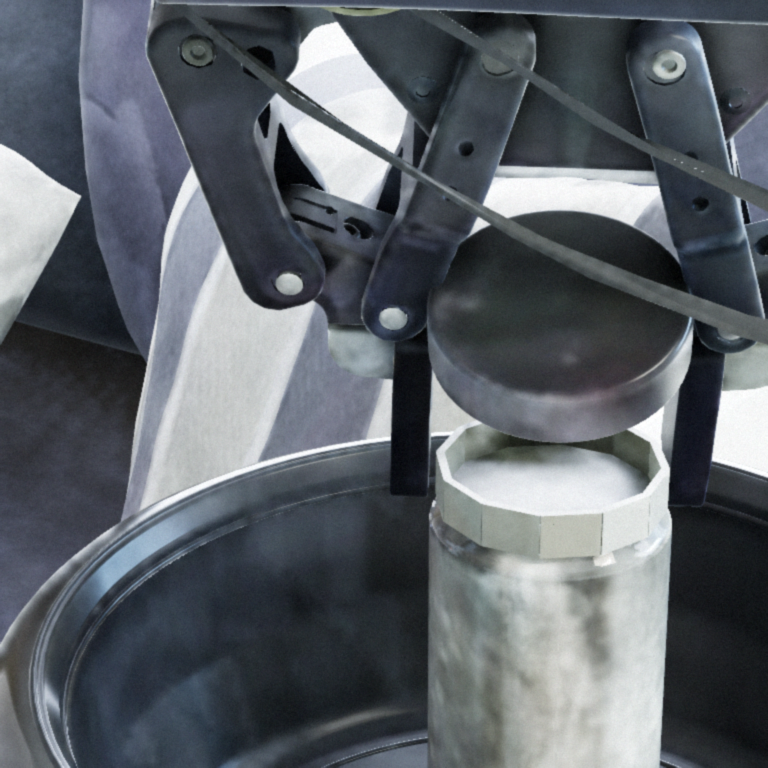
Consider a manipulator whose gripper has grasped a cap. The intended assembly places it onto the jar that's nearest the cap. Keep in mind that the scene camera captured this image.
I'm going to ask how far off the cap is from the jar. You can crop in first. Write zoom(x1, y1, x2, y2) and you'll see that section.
zoom(270, 170, 740, 640)
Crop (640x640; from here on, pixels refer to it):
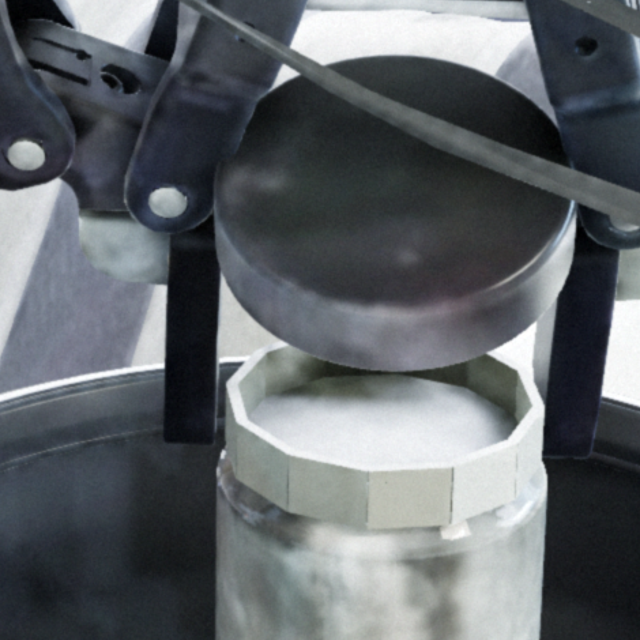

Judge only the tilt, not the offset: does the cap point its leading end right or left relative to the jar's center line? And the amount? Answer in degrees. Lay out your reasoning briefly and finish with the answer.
Leading end at (394, 237)
10 mm back along its center line: (395, 181)
If it were straight, that would be at (396, 164)
The difference has a component of 0.9 px left
At about 8.15 px/mm, that's 0.9 / 8.15 = 0.1 mm
Its top leans asin(0.1 / 10) = 1° that way, so its leading end points right
Final answer: right, 1°

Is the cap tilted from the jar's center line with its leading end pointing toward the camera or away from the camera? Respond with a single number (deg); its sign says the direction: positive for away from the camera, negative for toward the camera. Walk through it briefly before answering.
If it were straight, the cap would be seen about 65° from end-on
It's seen about 43° from end-on
Its top leans 65 - 43 = 22° toward the camera, so its leading end points away from the camera
Final answer: 22

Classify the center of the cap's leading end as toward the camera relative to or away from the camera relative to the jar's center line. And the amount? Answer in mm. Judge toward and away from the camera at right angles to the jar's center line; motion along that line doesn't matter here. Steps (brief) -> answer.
Leading end at (394, 237), jar at (384, 394)
Gap along the axis ≈ 12.9 mm
Pushed straight on, it lands at (391, 329)
Its miss has a component of 65.4 px away from the camera
Scale that way ≈ 3.68 px/mm
Offset = 65.4 / 3.68 = 17.8 mm
Final answer: away, 17.8 mm

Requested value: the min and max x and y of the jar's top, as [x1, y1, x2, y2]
[227, 324, 542, 471]

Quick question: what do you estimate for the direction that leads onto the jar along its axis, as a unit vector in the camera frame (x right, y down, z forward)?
[0.00, 0.90, 0.44]

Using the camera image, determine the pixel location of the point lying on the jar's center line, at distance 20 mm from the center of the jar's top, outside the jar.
(389, 246)

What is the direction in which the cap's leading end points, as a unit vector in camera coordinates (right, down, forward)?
[0.04, 0.67, 0.74]
